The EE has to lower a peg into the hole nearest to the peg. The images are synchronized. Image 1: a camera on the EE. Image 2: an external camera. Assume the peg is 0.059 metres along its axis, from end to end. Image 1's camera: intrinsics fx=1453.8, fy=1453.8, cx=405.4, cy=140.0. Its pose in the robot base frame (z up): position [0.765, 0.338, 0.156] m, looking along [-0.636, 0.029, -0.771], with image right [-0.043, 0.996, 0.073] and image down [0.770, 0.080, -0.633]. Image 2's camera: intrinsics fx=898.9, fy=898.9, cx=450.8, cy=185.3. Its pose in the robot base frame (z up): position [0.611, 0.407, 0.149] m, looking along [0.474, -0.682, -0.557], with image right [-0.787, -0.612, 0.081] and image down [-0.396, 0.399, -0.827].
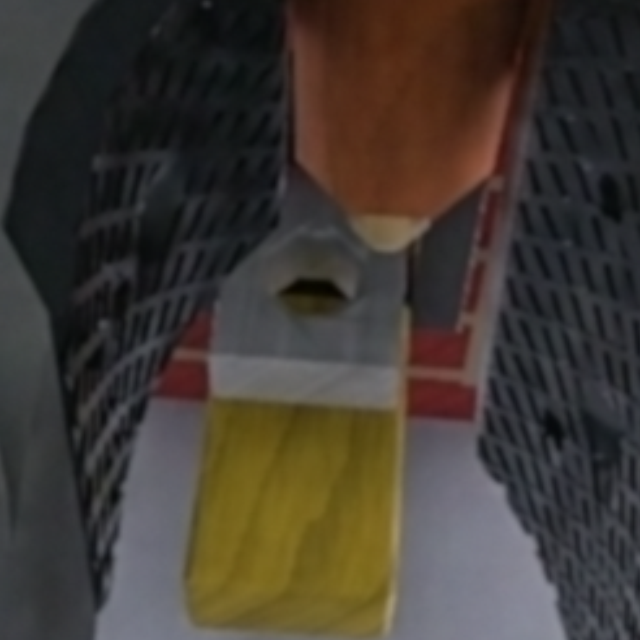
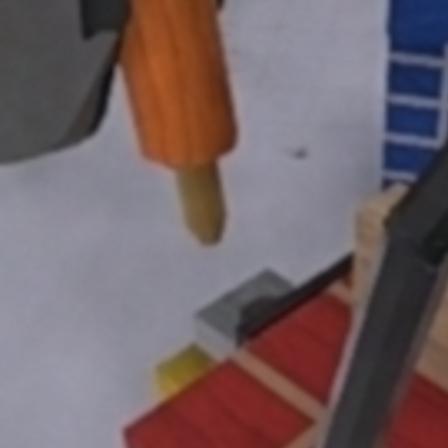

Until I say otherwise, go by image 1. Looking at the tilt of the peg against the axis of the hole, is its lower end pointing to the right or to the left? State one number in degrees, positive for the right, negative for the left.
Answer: +0.7
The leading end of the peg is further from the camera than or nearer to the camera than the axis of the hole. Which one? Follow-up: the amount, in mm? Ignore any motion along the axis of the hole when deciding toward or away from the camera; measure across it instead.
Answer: nearer, 5.6 mm
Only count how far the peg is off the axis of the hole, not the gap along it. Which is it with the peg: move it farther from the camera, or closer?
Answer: Move it farther from the camera, 5.6 mm.
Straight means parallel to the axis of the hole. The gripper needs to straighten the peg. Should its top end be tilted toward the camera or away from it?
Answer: away
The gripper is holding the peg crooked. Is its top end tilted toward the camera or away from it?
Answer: toward
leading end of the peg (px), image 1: (386, 232)
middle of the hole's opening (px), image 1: (313, 273)
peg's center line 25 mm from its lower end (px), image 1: (403, 59)
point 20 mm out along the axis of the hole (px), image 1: (320, 127)
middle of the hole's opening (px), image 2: (269, 314)
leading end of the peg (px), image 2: (211, 242)
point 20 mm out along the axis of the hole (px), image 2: (264, 212)
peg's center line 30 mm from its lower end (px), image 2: (171, 48)
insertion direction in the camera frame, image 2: [-0.08, 0.83, 0.56]
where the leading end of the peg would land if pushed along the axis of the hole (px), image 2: (217, 315)
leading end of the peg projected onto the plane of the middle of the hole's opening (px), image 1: (375, 333)
